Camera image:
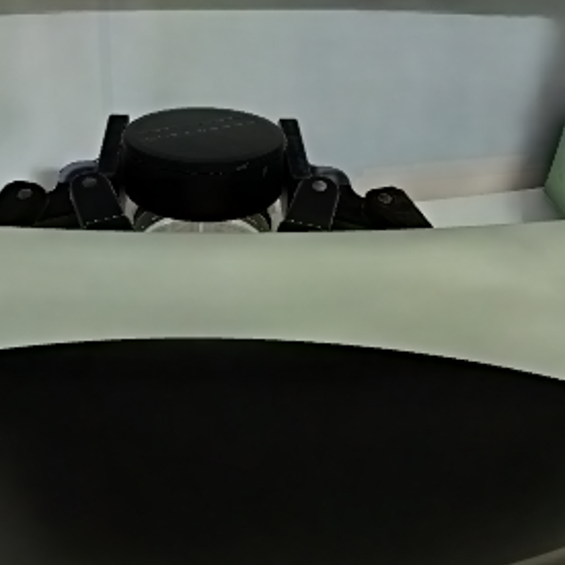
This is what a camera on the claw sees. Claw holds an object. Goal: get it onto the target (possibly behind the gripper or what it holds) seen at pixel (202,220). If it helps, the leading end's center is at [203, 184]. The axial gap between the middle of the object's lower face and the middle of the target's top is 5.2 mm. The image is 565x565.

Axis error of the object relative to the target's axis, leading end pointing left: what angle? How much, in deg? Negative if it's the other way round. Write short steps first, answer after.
Leading end at [203, 184]
10 mm back along its center line: [203, 157]
If it were straight, that would be at [203, 159]
The difference has a component of 0.1 px right
At about 2.98 px/mm, that's 0.1 / 2.98 = 0.0 mm
Its tail end leans asin(0.0 / 10) = 0° that way
So: 0
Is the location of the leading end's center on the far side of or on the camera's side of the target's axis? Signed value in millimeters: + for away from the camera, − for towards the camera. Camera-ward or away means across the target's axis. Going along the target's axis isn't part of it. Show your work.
Leading end at [203, 184], target at [202, 220]
Gap along the axis ≈ 5.2 mm
Pushed straight on, it lands at [202, 196]
Its miss has a component of 24.1 px away from the camera
Scale that way ≈ 1.75 px/mm
Offset = 24.1 / 1.75 = 13.8 mm
So: 13.8
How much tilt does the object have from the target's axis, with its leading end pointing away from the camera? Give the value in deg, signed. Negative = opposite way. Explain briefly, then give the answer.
If it were straight, the object would be seen about 56° from end-on
It's seen about 64° from end-on
Its tail end leans 64 - 56 = 8° away from the camera, so its leading end points towards the camera
So: -8
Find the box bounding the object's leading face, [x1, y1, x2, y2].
[123, 153, 282, 223]
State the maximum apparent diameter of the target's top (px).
148 px
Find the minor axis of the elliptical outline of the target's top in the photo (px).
91 px
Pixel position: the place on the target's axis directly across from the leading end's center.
[202, 207]
